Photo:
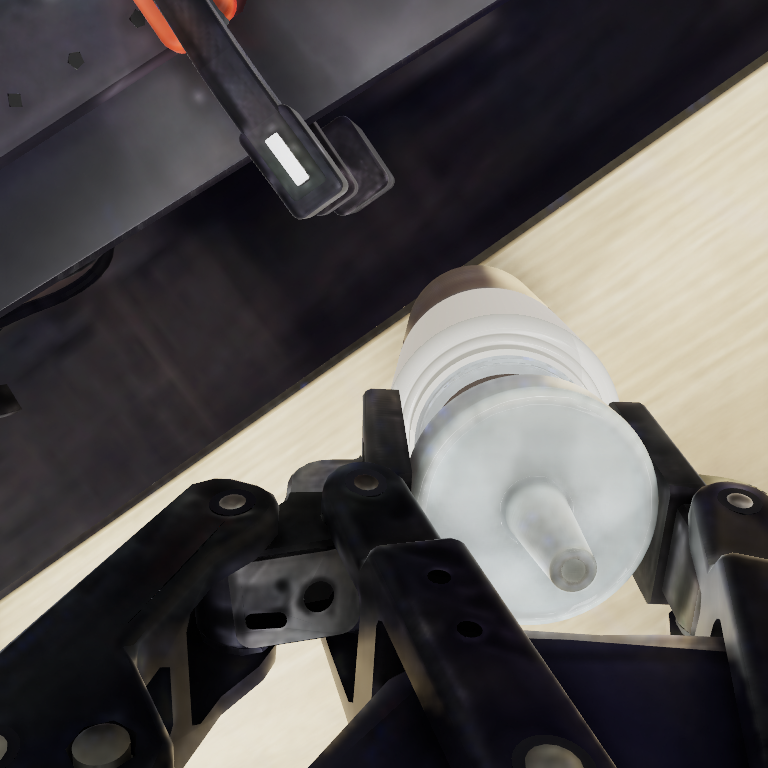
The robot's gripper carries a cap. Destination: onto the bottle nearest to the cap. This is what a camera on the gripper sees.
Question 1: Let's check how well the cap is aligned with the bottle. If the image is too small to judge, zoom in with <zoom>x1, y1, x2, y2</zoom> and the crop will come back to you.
<zoom>290, 310, 630, 650</zoom>
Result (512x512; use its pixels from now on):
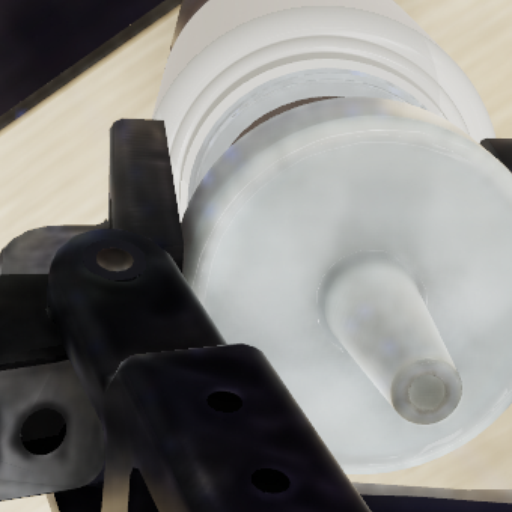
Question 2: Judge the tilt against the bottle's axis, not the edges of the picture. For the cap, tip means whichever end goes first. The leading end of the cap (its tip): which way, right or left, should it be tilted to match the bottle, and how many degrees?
Right, 6°
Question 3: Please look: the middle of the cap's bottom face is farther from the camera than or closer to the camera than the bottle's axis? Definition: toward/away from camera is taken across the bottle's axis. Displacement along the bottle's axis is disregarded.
Farther
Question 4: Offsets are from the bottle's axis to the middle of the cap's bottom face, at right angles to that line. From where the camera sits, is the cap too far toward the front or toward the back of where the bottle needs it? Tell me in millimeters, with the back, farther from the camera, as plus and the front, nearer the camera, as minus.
+1.5 mm
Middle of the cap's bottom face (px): [350, 270]
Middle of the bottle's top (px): [328, 213]
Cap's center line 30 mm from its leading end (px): [417, 375]
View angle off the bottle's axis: 17°
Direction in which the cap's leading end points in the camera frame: [-0.05, -0.19, 0.98]
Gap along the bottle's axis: 18.2 mm
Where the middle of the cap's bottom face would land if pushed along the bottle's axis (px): [336, 223]
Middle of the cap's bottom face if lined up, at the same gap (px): [340, 260]
